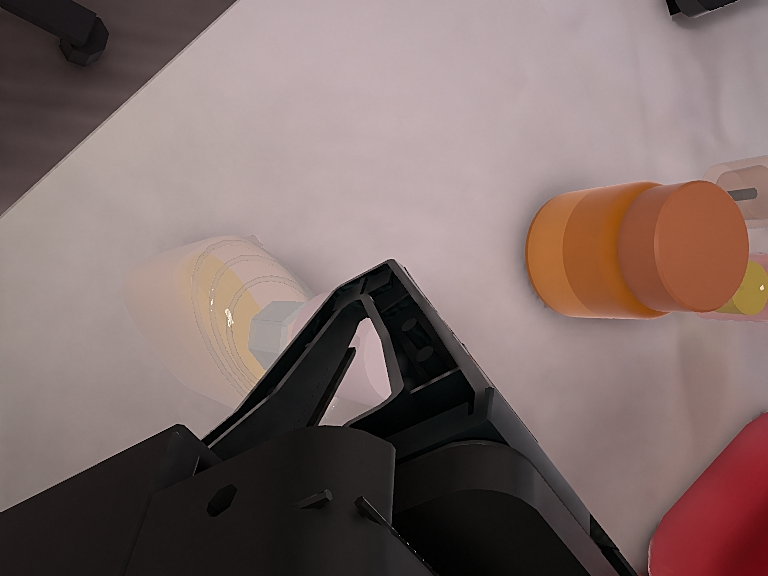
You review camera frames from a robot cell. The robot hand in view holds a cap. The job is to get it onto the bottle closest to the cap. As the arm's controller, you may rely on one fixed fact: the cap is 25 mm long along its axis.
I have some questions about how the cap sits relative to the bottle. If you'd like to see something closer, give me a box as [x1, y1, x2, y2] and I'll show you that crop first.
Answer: [230, 260, 410, 440]
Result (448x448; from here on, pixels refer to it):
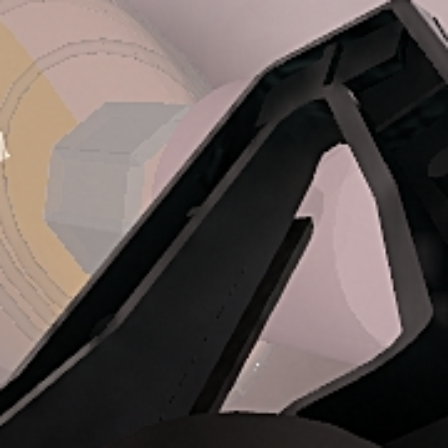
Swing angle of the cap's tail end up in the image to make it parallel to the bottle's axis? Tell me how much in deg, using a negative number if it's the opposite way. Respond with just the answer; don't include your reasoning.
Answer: 0
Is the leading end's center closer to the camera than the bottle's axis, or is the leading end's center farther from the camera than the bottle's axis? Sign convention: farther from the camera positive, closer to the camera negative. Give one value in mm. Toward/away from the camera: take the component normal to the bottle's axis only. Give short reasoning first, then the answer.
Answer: Leading end at (262, 205), bottle at (214, 201)
Gap along the axis ≈ 4.2 mm
Pushed straight on, it lands at (241, 203)
Its miss has a component of 27.7 px farther from the camera
Scale that way ≈ 11.19 px/mm
Offset = 27.7 / 11.19 = 2.5 mm
Answer: 2.5
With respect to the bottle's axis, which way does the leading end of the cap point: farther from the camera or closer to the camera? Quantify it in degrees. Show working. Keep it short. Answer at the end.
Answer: If it were straight, the cap would be seen about 24° from end-on
It's seen about 34° from end-on
Its tail end leans 34 - 24 = 10° farther from the camera, so its leading end points closer to the camera
Answer: closer, 10°
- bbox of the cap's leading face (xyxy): [150, 76, 366, 335]
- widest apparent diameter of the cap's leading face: 261 px
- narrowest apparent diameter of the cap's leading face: 215 px
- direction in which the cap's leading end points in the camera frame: [-0.61, -0.02, 0.80]
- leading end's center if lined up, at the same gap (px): (234, 204)
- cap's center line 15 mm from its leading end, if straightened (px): (344, 216)
